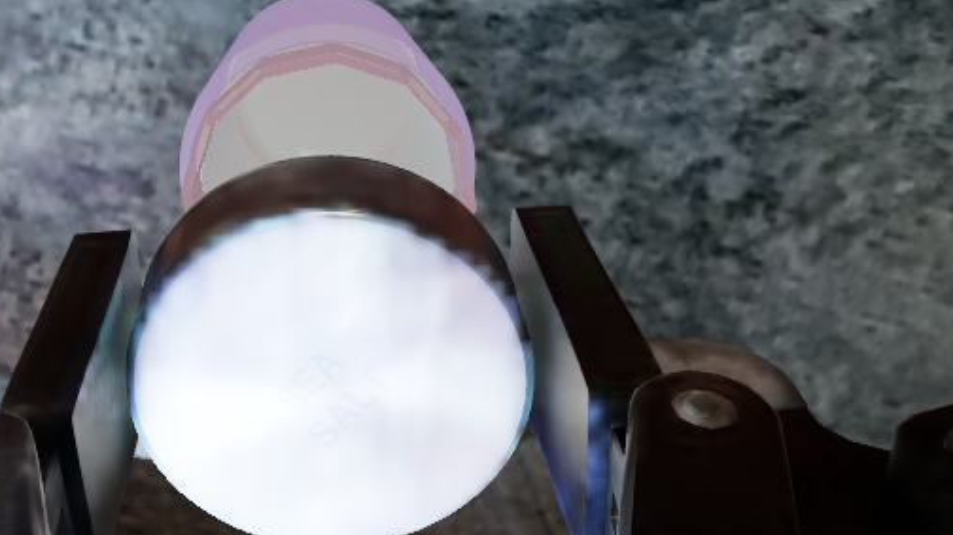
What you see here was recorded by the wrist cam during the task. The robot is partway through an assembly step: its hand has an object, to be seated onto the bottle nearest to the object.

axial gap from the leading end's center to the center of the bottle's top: 0.0150 m

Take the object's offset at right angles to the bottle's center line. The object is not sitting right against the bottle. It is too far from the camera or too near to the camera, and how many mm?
Too far from the camera, by 11.4 mm.

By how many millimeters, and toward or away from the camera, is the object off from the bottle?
11.4 mm away from the camera.
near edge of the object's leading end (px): [320, 153]

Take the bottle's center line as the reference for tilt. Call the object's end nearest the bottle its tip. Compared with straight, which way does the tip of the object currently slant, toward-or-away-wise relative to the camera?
Toward the camera

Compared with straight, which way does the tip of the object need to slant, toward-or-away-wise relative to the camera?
Away from the camera

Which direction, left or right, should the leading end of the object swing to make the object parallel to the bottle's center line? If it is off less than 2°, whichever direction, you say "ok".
ok
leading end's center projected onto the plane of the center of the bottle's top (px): [326, 283]
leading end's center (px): [327, 325]
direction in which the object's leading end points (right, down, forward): [0.03, -0.42, 0.91]
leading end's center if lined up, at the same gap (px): [329, 233]
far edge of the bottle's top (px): [333, 337]
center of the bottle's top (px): [328, 200]
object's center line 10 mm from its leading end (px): [328, 373]
